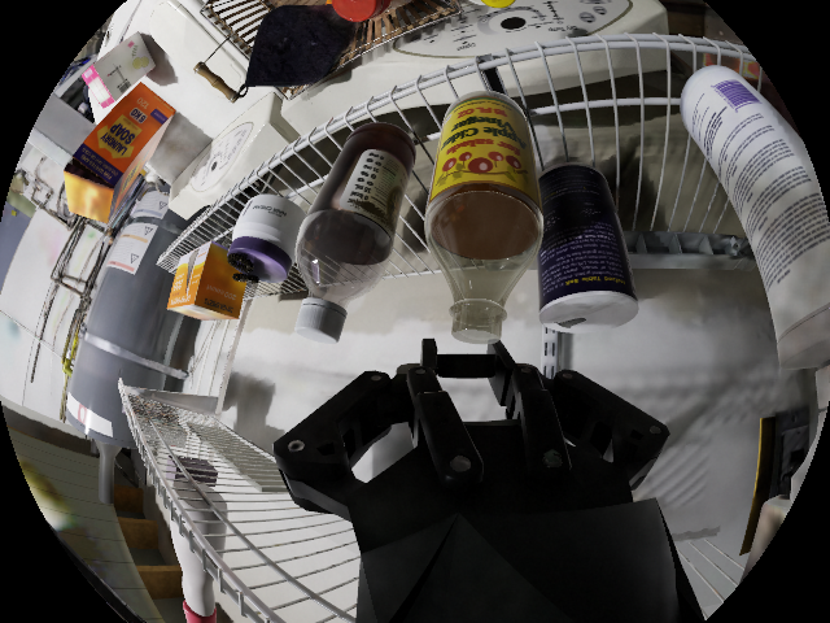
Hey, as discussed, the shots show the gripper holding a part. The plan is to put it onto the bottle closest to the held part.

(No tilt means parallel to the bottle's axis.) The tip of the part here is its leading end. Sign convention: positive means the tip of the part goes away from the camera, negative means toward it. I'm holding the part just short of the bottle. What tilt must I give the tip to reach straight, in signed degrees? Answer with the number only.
12.3
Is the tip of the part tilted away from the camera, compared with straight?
No
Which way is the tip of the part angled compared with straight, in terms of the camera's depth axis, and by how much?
Toward the camera, 12.3°
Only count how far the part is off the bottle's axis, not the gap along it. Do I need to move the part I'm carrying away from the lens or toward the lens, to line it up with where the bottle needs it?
I need to move it toward the lens.
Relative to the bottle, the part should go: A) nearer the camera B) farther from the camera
A
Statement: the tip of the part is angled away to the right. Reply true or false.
false
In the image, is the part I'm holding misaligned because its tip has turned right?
No
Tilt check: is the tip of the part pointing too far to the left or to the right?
left
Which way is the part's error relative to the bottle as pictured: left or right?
Left
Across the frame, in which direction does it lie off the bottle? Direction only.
left
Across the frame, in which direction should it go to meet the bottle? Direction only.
right
